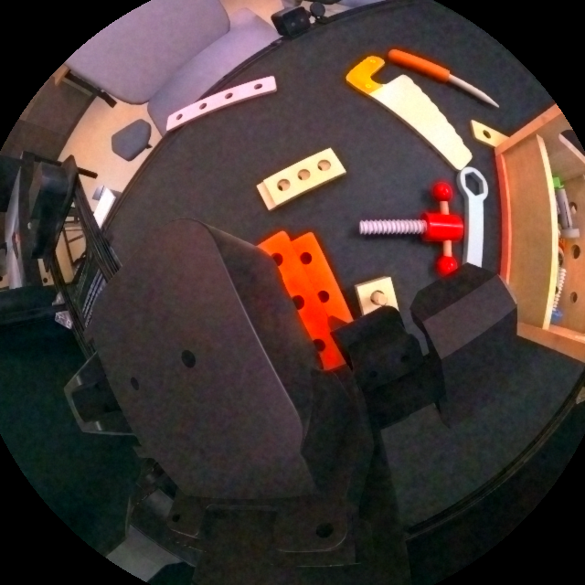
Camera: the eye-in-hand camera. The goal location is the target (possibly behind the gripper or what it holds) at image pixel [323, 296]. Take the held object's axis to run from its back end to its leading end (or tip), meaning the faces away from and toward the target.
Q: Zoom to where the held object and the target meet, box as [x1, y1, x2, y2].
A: [190, 190, 400, 400]
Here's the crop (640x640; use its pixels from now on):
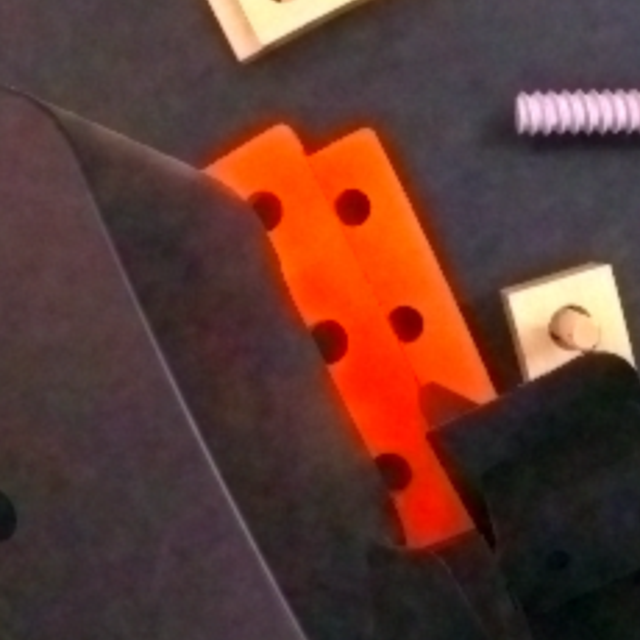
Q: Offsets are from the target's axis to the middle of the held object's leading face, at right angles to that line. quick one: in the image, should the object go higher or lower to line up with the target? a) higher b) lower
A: a
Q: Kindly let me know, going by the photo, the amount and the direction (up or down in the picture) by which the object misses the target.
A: Down, 3.0 mm
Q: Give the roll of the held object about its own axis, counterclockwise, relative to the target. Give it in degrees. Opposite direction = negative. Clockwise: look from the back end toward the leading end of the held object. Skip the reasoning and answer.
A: 2
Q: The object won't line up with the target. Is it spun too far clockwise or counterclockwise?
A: It's spun 2° too far counterclockwise.
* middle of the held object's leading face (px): (333, 344)
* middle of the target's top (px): (406, 322)
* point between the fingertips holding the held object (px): (366, 436)
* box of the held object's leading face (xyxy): [193, 126, 483, 561]
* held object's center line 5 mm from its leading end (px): (328, 344)
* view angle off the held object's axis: 13°
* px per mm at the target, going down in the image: 3.5
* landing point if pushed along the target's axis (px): (345, 331)
